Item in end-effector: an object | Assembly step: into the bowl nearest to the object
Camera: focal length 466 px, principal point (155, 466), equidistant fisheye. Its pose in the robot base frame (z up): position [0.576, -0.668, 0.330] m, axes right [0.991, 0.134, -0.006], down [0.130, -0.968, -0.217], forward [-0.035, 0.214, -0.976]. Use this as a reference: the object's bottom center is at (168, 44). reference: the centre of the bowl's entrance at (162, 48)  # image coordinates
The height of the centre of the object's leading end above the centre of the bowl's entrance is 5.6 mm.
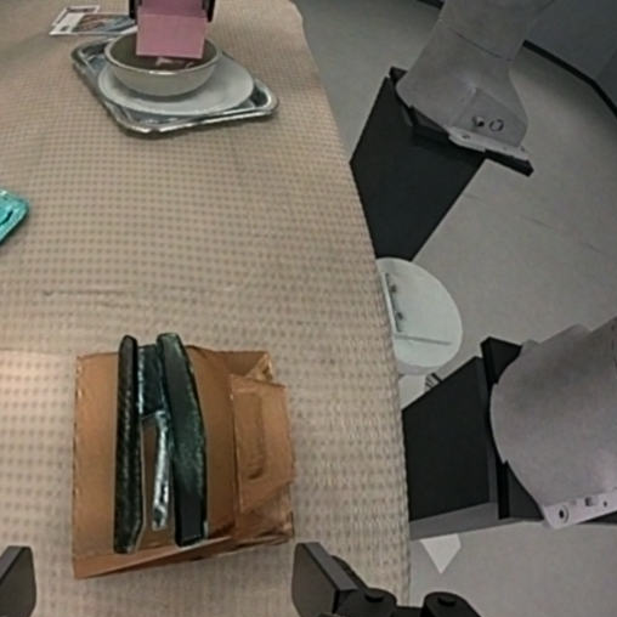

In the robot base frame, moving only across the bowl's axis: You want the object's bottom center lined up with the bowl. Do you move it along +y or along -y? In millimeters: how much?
Unclear from this view: probably between 6 mm -y and 9 mm +y. A closer look or another angle would help.
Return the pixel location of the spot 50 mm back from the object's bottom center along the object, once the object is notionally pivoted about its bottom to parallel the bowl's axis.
(168, 8)
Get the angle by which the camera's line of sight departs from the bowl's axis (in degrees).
64 degrees
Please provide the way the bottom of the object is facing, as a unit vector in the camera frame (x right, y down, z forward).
[-0.05, 0.20, 0.98]
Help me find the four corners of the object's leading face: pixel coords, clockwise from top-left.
(137, 31), (196, 34), (201, 59), (136, 56)
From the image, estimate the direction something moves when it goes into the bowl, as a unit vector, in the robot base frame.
[0.00, 0.00, -1.00]
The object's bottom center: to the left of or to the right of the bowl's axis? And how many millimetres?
right, 6 mm
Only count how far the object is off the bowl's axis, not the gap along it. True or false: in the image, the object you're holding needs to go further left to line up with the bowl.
True
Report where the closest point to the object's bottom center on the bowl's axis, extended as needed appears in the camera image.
(162, 44)
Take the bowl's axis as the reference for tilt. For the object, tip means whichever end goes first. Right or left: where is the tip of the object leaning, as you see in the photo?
left
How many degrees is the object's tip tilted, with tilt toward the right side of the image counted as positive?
-3°
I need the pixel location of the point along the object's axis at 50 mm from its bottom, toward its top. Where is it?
(171, 9)
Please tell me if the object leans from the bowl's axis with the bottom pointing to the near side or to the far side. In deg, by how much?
far side, 1 degree
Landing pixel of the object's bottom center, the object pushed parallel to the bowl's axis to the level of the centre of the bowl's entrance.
(168, 47)
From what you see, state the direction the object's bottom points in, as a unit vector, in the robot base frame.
[-0.06, 0.01, -1.00]
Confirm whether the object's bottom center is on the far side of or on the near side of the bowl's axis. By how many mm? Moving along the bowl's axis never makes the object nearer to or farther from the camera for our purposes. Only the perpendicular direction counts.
Hard to tell from this view: somewhere between 5 mm to the near side and 11 mm to the far side. I'd look again from closer, or from another side.
